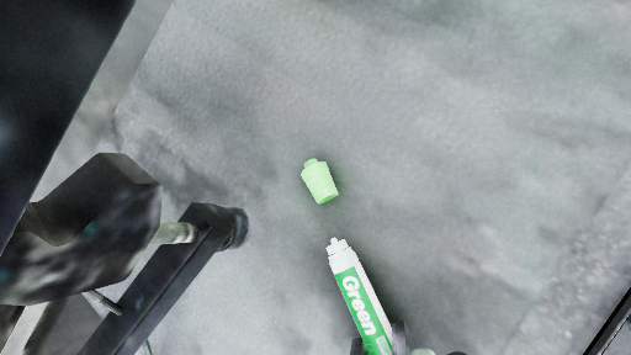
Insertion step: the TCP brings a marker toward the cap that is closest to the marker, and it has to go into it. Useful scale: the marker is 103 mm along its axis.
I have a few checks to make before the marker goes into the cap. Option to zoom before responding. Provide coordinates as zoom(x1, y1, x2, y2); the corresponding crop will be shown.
zoom(240, 140, 410, 310)
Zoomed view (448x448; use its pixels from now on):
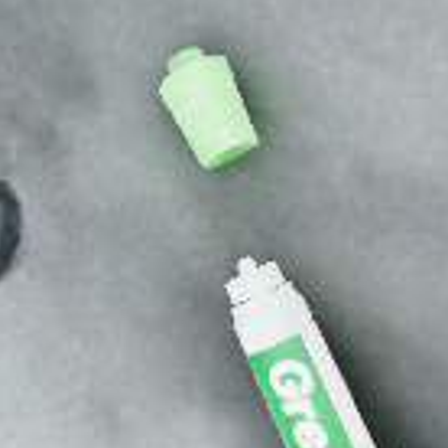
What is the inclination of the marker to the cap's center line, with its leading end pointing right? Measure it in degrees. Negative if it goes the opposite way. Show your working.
Leading end at (243, 258)
30 mm back along its center line: (300, 382)
If it were straight, that would be at (301, 381)
The difference has a component of 1.5 px left
At about 4.43 px/mm, that's 1.5 / 4.43 = 0.3 mm
Its back end leans asin(0.3 / 30) = 1° that way, so its leading end points right
Final answer: 1
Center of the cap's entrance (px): (230, 153)
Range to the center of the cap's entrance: 19.4 cm
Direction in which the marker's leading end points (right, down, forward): [-0.41, -0.87, 0.28]
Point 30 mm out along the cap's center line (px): (285, 265)
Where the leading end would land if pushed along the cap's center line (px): (199, 165)
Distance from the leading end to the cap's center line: 9.2 mm
